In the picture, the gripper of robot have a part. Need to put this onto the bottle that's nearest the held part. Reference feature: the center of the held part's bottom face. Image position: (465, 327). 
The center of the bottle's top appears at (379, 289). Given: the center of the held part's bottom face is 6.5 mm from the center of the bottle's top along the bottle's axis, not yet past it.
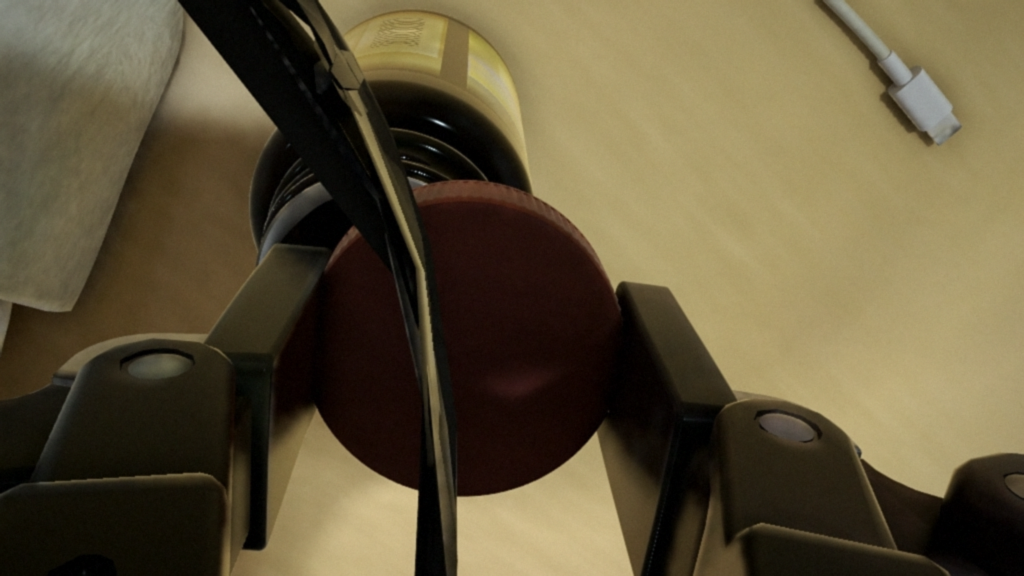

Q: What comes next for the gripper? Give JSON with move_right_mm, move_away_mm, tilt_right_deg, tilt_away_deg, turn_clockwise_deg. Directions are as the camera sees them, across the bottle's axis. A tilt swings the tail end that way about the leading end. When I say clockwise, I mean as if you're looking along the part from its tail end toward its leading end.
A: {"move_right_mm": -12.5, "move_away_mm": -0.7, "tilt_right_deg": 1, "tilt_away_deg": 11, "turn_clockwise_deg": 0}
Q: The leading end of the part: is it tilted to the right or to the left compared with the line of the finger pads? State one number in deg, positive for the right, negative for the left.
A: 0.3
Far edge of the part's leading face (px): (447, 458)
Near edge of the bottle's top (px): (389, 173)
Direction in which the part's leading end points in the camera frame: [-0.05, -0.31, 0.95]
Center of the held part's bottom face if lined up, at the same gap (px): (374, 312)
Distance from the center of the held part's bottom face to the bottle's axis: 1.3 cm
